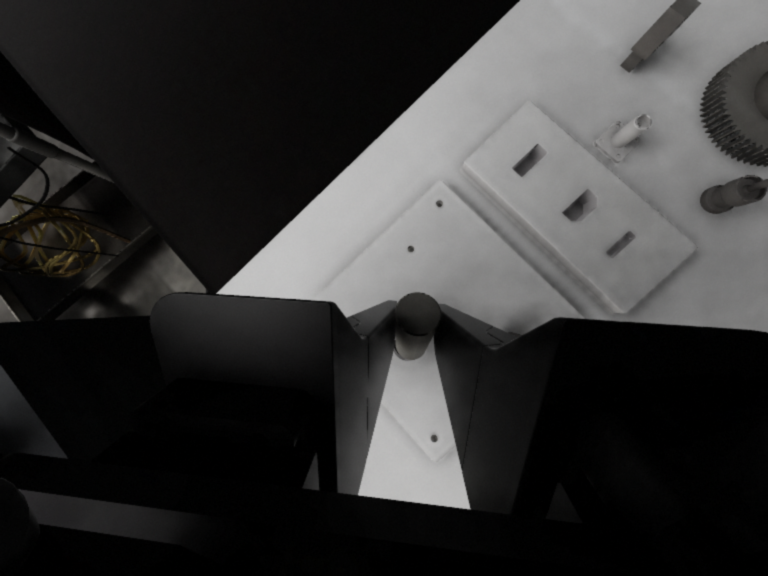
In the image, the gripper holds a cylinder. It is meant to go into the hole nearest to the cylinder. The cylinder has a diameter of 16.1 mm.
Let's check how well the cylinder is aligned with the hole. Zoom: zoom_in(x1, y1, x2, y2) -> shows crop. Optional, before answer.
zoom_in(310, 270, 480, 440)
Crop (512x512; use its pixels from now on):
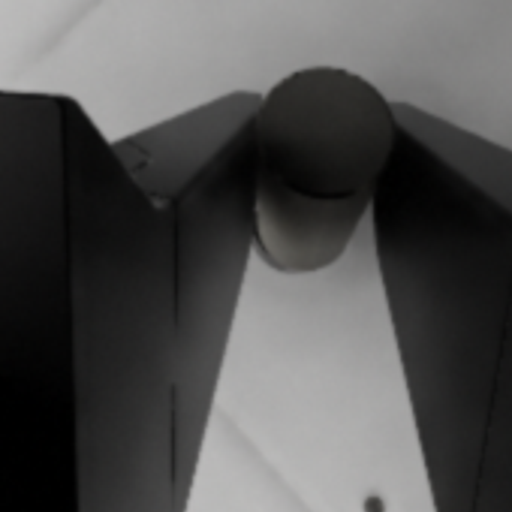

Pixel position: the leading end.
(304, 223)

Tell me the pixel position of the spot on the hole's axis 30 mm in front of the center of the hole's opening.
(296, 259)

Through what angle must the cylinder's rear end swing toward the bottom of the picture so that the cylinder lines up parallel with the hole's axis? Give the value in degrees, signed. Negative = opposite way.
21

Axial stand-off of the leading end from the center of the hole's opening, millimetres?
Hard to tell from nearly end-on: probably 0 to 11 mm. A look from the side would help.

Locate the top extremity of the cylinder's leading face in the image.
(303, 178)

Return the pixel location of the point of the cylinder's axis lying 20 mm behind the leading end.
(310, 194)

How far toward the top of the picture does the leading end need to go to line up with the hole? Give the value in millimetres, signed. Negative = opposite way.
-1.5

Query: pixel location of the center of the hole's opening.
(295, 225)

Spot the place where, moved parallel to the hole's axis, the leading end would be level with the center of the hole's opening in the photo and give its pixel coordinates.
(303, 217)

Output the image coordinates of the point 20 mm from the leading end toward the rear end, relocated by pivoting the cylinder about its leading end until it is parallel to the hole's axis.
(305, 245)

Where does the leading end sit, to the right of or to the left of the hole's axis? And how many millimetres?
1.4 mm right

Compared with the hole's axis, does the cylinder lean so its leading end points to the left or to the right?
Left

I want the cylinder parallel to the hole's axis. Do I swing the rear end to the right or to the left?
Left
